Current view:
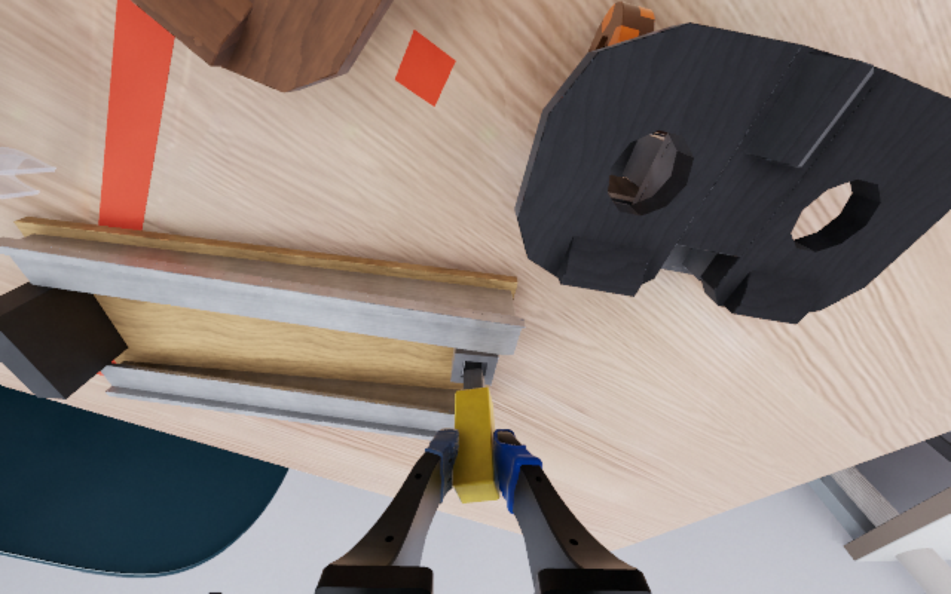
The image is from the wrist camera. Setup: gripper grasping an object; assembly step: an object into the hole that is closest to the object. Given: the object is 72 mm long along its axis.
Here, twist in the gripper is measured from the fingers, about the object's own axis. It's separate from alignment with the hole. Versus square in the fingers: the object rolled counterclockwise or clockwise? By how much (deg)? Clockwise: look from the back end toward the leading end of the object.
Unclear from this view: somewhere between 7° counterclockwise and 35° counterclockwise. A closer look or another angle would help.

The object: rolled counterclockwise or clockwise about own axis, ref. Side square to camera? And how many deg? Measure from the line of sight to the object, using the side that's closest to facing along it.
Hard to tell from this view: somewhere between 13° clockwise and 15° counterclockwise. I'd look again from closer, or from another side.

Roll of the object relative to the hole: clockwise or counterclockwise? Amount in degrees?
Can't tell exactly from this view: somewhere between 12° counterclockwise and 40° counterclockwise. A closer look or another angle would help.

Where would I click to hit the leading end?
(474, 373)

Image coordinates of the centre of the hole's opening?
(473, 370)

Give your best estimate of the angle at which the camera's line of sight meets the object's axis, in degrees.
49°

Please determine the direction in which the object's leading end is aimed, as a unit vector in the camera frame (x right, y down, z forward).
[-0.02, -0.59, 0.81]

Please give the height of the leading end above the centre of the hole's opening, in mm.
3 mm

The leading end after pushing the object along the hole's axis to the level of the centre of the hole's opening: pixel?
(474, 370)

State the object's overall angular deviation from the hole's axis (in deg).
1°
